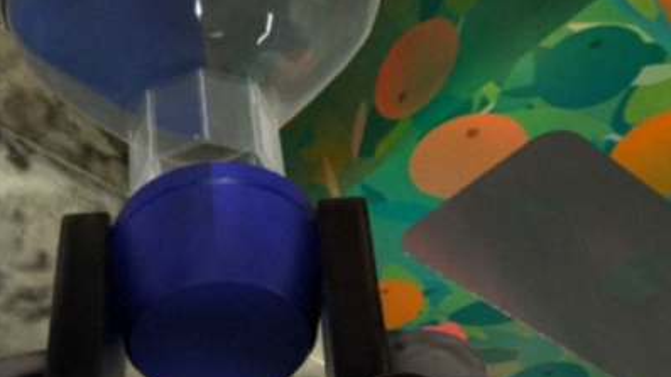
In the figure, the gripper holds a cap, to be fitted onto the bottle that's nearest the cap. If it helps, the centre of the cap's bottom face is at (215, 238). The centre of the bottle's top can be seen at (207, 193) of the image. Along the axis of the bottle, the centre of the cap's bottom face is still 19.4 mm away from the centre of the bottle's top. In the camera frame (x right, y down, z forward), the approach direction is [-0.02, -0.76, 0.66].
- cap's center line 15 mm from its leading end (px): (219, 310)
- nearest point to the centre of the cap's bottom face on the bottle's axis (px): (215, 281)
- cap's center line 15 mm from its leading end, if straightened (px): (222, 315)
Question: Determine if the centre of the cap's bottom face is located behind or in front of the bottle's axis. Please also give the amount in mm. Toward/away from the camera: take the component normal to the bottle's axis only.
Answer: 10.1 mm in front
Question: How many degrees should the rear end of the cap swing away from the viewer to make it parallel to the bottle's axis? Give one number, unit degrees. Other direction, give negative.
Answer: 4.2
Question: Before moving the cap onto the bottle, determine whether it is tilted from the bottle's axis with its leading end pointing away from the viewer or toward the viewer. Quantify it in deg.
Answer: 4.2° away
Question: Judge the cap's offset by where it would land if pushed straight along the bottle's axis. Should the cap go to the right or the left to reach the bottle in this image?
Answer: The left
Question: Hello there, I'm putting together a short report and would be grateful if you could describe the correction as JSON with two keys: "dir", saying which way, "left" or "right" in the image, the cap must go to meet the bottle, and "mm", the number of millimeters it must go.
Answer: {"dir": "left", "mm": 0.7}
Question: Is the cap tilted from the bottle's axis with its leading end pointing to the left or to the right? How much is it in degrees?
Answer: 1.6° right
